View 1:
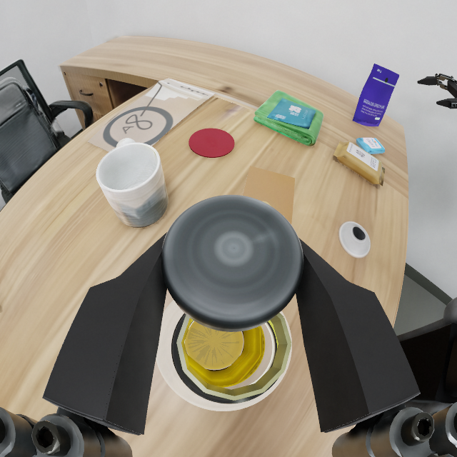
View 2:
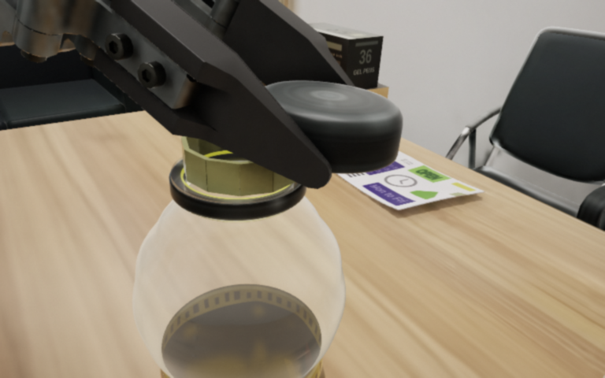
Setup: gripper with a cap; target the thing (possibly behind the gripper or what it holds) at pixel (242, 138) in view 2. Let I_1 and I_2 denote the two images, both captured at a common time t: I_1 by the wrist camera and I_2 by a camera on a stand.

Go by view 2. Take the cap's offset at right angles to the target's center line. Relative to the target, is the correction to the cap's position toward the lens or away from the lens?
Away from the lens
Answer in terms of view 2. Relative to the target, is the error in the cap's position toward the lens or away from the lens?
Toward the lens
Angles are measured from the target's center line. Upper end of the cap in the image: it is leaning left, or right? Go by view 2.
right
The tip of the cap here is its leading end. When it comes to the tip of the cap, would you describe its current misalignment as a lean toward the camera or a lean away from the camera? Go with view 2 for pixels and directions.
Toward
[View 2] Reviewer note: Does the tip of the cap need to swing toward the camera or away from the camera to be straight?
The tip needs to swing 2° away from the camera.
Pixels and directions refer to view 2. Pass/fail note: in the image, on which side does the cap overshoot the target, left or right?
Right
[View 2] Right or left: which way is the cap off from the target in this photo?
It's off to the right.
